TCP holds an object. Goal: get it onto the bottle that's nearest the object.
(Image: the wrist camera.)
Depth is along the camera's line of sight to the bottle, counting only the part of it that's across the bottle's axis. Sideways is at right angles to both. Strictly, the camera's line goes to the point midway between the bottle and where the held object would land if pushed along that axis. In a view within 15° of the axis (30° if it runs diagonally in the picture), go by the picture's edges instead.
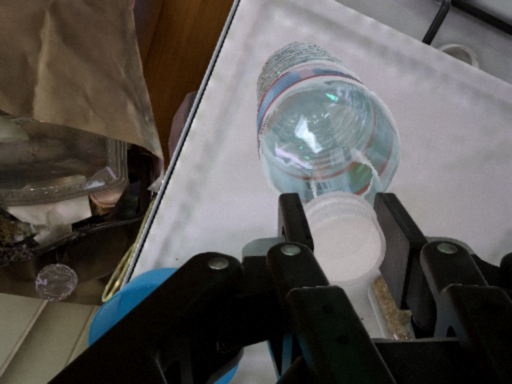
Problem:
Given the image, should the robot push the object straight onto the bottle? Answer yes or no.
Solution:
No. Swing the object's rear end 2° nearer to the camera, pivoting on its leading end. Move the object 9.0 mm to the right and 2.9 mm nearer to the camera. Then guide it straight on.
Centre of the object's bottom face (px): (335, 229)
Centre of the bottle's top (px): (349, 193)
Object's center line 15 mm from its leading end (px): (343, 253)
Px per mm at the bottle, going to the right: 2.8
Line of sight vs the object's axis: 31°
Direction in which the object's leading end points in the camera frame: [-0.02, -0.42, 0.91]
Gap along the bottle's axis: 16.4 mm
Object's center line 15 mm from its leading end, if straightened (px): (343, 251)
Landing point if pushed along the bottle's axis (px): (328, 209)
